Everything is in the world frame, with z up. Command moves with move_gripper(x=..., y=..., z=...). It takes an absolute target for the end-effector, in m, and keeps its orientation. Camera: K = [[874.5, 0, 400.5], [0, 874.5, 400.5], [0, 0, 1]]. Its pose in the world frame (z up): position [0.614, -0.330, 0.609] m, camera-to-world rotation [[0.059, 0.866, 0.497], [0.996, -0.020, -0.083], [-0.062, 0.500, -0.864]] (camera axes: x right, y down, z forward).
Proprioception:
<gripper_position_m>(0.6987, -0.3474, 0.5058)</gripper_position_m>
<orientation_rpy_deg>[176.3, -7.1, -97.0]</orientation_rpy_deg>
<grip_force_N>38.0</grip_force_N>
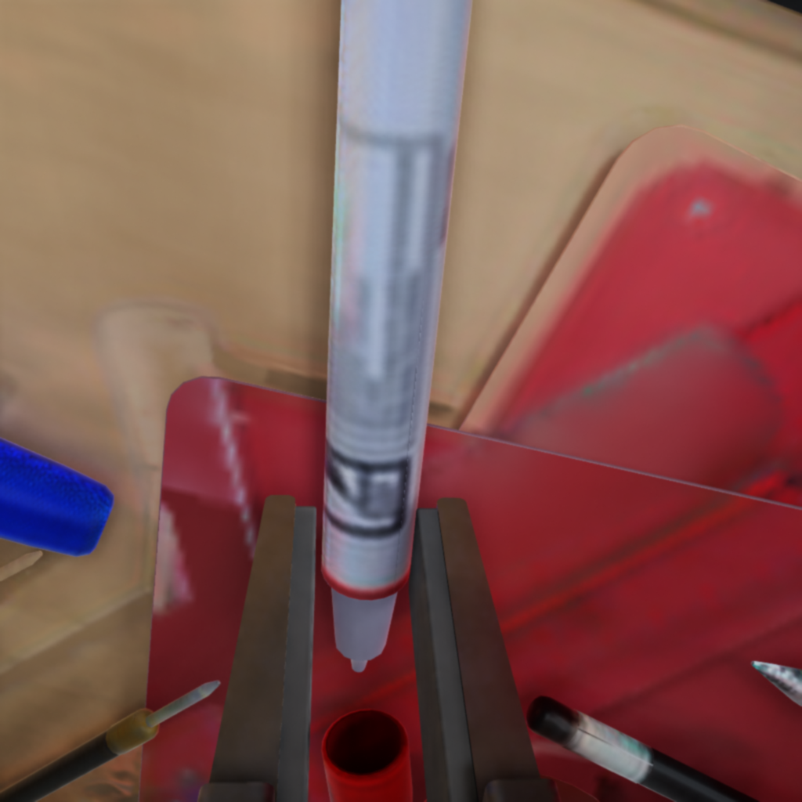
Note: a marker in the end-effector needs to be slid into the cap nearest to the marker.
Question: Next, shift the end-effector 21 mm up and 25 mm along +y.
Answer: move_gripper(x=0.6987, y=-0.3224, z=0.5268)
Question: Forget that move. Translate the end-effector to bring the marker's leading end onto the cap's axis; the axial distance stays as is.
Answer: move_gripper(x=0.6986, y=-0.3472, z=0.5087)
